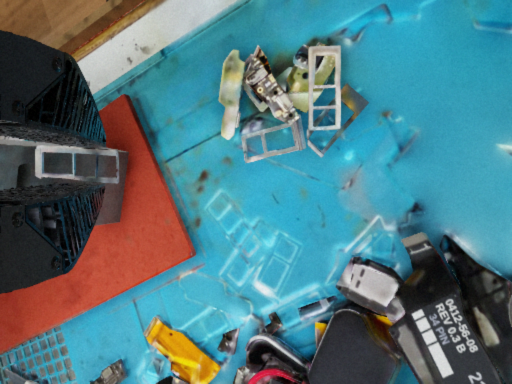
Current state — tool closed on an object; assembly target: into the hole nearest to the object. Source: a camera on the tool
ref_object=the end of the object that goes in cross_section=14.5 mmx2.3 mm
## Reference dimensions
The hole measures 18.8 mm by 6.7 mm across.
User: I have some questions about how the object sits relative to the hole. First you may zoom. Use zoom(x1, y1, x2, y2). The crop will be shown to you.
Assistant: zoom(0, 80, 190, 270)
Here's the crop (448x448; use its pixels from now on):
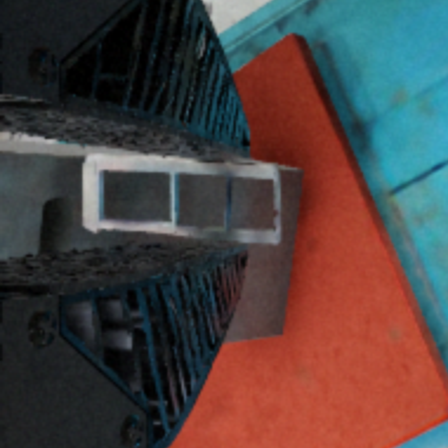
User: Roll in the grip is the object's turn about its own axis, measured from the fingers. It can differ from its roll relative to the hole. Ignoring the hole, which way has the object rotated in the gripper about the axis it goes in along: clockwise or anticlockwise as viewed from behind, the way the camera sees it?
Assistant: anticlockwise
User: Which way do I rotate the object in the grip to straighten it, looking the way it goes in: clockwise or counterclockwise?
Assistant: clockwise
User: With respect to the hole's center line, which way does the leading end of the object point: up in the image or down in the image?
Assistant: down
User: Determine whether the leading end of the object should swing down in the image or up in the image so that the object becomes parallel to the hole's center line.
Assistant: up
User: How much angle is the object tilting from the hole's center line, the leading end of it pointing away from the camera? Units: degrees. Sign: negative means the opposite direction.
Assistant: -19
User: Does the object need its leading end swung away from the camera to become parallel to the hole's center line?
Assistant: yes
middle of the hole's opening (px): [54, 246]
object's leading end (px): [84, 191]
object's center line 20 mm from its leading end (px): [191, 198]
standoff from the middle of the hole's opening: 5.6 mm
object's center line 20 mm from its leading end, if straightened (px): [165, 209]
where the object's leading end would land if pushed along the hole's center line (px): [63, 186]
